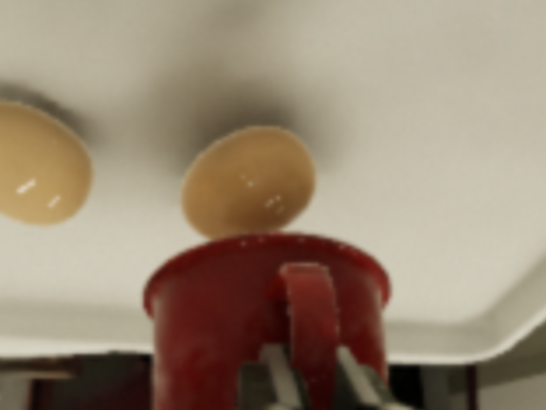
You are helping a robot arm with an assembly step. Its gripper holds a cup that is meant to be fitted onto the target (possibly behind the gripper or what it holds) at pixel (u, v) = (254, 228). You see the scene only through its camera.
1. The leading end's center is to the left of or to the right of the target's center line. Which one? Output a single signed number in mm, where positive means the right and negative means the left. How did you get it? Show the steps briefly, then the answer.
Leading end at [266, 295], target at [254, 228]
Gap along the axis ≈ 28.6 mm
Pushed straight on, it lands at [262, 230]
Its miss has a component of 7.7 px to the right
Scale that way ≈ 2.53 px/mm
Offset = 7.7 / 2.53 = 3.0 mm
Final answer: 3.0
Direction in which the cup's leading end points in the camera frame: [0.02, -0.88, 0.48]
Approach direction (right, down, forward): [0.02, -0.88, 0.47]
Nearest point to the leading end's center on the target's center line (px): [257, 294]
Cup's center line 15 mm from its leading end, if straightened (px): [267, 332]
